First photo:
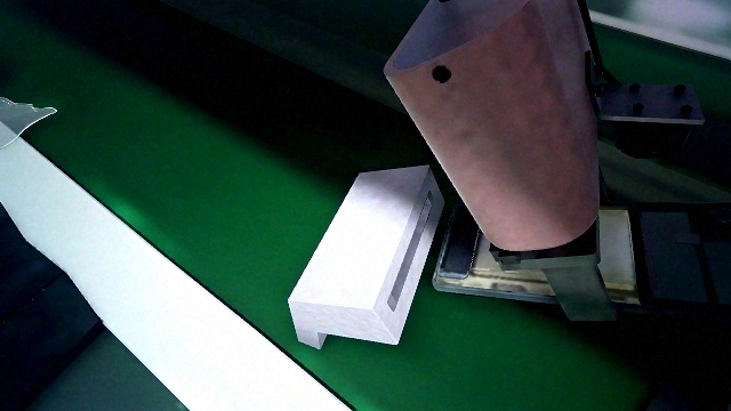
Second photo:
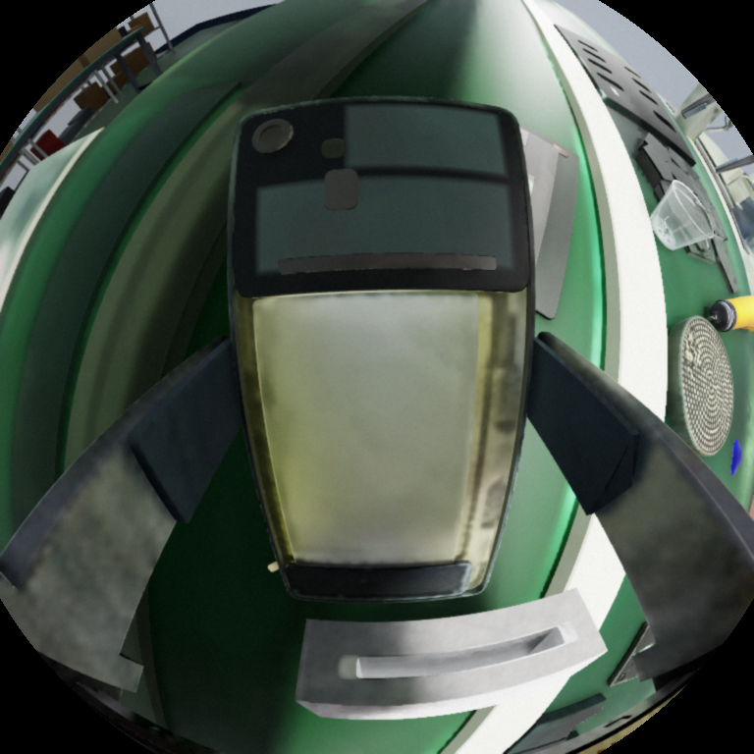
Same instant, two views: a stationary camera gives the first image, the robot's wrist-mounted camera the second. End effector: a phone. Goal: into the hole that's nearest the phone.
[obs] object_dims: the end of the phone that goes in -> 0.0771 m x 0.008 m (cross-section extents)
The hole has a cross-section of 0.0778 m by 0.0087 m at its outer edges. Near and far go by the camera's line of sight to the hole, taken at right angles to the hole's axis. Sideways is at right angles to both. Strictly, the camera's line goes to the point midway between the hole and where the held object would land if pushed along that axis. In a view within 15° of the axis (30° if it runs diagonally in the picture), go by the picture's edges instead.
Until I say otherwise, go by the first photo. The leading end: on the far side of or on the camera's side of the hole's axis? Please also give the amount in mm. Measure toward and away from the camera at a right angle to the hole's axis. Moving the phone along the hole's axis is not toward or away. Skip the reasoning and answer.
Far side, 40.7 mm
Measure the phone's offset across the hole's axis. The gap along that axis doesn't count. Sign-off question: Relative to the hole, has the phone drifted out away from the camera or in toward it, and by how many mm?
Out away from the camera, 40.7 mm
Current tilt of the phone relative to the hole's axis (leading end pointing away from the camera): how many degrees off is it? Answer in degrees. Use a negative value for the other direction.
-5
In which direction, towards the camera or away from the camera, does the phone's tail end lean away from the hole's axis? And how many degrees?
Away, 5°
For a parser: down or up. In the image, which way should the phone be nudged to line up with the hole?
down
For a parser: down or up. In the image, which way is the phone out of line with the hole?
up
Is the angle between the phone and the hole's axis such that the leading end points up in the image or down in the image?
Up
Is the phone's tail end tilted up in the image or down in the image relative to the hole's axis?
Down
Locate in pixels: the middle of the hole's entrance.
[413, 244]
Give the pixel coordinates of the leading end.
[444, 242]
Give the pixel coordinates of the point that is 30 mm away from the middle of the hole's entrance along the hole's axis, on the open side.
[460, 245]
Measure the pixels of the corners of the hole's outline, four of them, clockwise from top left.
[427, 196], [431, 205], [396, 302], [390, 293]
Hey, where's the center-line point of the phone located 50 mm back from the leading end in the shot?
[520, 247]
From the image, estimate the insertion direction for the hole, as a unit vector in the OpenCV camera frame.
[-0.84, 0.05, 0.55]
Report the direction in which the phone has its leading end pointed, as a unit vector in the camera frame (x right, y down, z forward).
[-0.88, -0.01, 0.47]
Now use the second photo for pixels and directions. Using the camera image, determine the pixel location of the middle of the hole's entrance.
[467, 659]
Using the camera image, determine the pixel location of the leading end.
[387, 596]
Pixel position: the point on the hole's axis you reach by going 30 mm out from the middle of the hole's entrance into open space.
[490, 629]
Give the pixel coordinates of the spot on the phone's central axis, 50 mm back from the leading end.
[386, 501]
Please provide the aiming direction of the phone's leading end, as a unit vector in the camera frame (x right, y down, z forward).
[0.02, 0.97, 0.24]
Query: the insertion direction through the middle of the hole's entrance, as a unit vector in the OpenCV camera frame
[0.00, 0.94, 0.34]
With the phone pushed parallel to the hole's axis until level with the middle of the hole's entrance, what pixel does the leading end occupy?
[387, 600]
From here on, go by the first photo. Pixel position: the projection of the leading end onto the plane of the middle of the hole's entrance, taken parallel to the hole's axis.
[439, 242]
